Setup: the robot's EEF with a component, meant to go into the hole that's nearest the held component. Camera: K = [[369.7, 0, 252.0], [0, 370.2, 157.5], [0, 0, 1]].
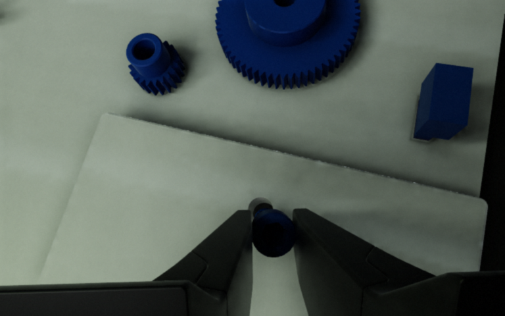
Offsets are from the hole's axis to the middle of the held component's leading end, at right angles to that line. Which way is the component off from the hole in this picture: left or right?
right
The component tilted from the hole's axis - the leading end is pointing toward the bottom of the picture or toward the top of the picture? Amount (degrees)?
Up, 14°
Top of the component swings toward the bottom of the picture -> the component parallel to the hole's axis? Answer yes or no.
No
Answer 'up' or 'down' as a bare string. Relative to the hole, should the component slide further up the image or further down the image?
up
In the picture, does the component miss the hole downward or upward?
It misses downward in the picture.
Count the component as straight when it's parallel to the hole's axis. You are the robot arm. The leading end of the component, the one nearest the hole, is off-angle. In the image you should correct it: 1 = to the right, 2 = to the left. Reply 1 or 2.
1
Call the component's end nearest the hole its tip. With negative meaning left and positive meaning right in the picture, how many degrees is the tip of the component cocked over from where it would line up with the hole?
-10°
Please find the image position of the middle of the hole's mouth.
[260, 209]
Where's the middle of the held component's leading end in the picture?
[265, 219]
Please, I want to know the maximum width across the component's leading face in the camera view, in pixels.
23 px
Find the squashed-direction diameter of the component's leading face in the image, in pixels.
22 px
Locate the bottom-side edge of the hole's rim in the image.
[260, 222]
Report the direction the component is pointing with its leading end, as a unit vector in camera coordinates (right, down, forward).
[-0.05, 0.01, 1.00]
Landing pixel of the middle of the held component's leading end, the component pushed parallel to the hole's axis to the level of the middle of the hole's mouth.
[265, 219]
